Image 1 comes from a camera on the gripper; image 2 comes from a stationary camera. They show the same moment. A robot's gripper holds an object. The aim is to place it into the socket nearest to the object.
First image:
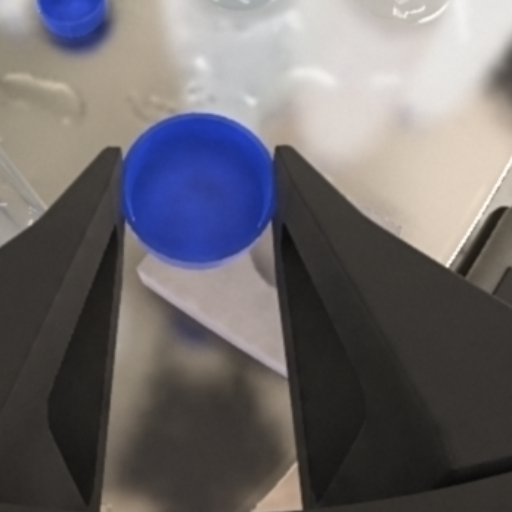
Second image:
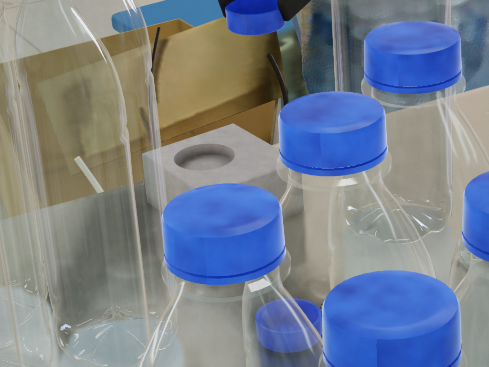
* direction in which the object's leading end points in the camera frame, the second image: [0.08, 0.91, 0.41]
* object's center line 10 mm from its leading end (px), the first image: (198,186)
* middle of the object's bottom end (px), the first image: (197,200)
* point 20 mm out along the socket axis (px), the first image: (310,229)
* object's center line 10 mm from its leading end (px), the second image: (255,7)

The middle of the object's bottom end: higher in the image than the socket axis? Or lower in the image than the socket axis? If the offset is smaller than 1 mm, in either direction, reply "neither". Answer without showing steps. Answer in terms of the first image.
lower
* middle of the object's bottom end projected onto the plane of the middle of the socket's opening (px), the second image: (266,157)
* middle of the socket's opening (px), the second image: (204,156)
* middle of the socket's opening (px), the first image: (300,245)
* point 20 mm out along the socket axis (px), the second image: (201,121)
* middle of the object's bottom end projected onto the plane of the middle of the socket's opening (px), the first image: (198,268)
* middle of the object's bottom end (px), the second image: (256,26)
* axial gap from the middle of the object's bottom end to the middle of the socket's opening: 72.0 mm

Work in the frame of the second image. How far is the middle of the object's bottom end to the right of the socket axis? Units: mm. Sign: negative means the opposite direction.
31.9

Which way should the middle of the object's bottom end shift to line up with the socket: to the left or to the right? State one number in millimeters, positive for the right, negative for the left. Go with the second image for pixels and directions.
-31.9
